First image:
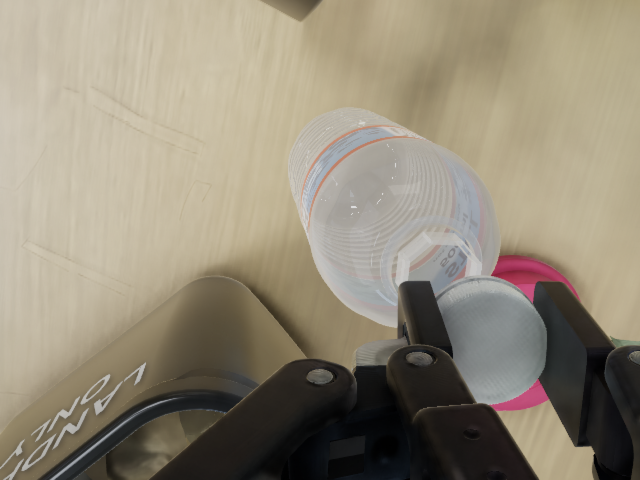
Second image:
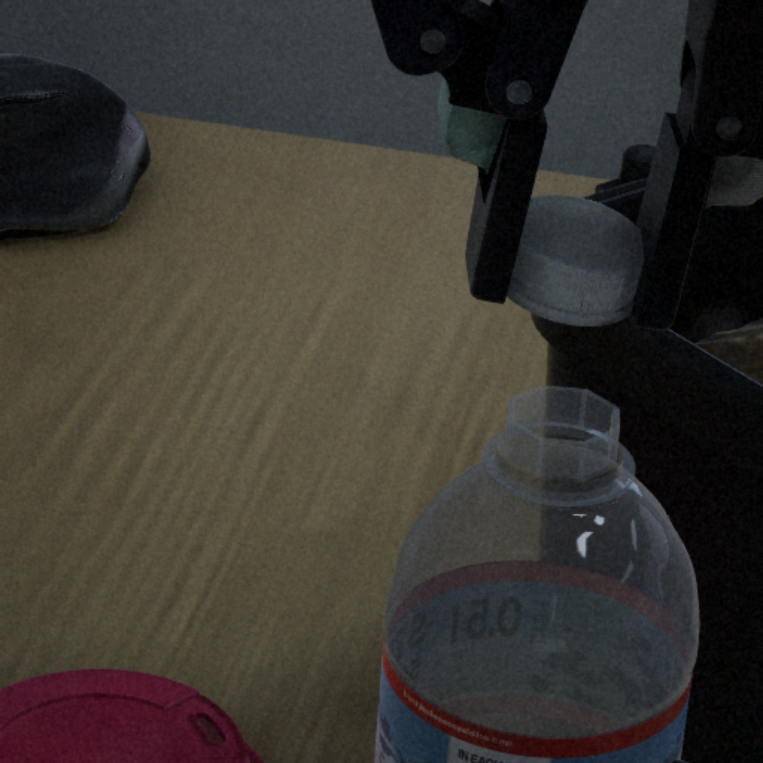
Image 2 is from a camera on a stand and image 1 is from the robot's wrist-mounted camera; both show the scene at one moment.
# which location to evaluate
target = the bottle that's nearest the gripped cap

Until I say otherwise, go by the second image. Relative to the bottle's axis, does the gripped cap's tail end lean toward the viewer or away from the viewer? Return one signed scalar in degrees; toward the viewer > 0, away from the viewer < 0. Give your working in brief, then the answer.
Leading end at [564, 284]
10 mm back along its center line: [576, 241]
If it were straight, that would be at [569, 238]
The difference has a component of 1.5 px toward the viewer
At about 2.34 px/mm, that's 1.5 / 2.34 = 0.6 mm
Its tail end leans asin(0.6 / 10) = 3° that way, so its leading end points away from the viewer
Final answer: 3
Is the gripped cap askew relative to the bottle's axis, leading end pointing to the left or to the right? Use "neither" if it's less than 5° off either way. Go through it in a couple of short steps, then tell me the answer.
Leading end at [564, 284]
10 mm back along its center line: [576, 241]
If it were straight, that would be at [569, 238]
The difference has a component of 7.7 px to the right
At about 5.2 px/mm, that's 7.7 / 5.2 = 1.5 mm
Its tail end leans asin(1.5 / 10) = 9° that way, so its leading end points to the left
Final answer: left
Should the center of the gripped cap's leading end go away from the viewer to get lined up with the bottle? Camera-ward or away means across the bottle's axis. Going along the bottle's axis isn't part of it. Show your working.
The second image: leading end at [564, 284], bottle at [563, 414]
The first image: leading end at [478, 332], bottle at [441, 278]
Let g be the gap along the axis, d the offset away from the second image's camera, and s the offset to the right in the second image
s ≈ -2.6 mm
In the second image it looks 25.1 mm out along the axis: 0.87 g + 0.5 d = 25.1
In the first image it looks -1.8 mm across the axis (right is positive): -0.73 d - 0.68 s = -1.8
Solving: g = 26.0 mm, d = 4.9 mm
Final answer: no
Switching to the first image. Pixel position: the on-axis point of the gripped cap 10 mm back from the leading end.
[487, 346]
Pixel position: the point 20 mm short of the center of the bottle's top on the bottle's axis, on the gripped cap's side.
[463, 303]
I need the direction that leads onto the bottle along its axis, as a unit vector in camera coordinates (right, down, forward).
[-0.11, -0.27, 0.96]
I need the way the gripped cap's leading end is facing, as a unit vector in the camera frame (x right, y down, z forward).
[0.03, -0.19, 0.98]
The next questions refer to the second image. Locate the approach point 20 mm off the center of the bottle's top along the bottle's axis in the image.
[573, 325]
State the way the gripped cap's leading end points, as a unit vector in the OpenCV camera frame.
[-0.20, 0.81, 0.55]
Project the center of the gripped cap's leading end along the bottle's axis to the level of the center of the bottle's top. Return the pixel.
[551, 400]
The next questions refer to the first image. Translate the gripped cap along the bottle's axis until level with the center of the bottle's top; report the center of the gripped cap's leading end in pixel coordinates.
[448, 295]
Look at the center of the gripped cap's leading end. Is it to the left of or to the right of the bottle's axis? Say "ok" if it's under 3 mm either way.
ok
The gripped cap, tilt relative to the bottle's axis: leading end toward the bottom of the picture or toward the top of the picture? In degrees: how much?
down, 5°
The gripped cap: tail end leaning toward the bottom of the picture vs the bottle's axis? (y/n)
no
